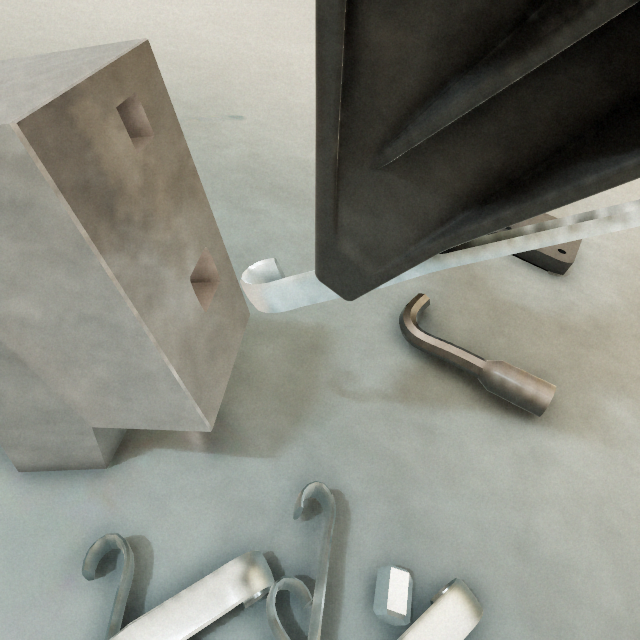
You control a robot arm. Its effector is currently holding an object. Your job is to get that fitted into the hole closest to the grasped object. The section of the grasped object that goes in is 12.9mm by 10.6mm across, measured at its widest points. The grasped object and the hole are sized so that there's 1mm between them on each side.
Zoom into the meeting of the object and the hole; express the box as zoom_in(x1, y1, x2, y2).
zoom_in(100, 180, 270, 350)
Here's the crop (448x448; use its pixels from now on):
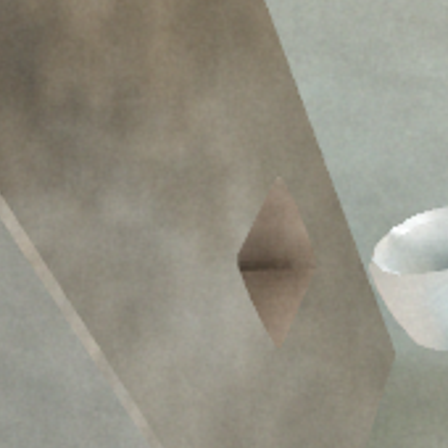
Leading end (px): (387, 292)
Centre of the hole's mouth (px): (279, 261)
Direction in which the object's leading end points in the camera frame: [-0.95, 0.19, 0.25]
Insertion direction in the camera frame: [-0.98, 0.01, 0.18]
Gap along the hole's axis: 11 mm
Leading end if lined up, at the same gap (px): (375, 258)
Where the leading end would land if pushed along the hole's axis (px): (293, 295)

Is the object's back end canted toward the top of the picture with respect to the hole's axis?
Yes

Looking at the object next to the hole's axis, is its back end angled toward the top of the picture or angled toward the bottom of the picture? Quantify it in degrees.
11 deg up

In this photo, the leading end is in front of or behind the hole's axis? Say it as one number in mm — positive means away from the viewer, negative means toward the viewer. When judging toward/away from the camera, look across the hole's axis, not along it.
3
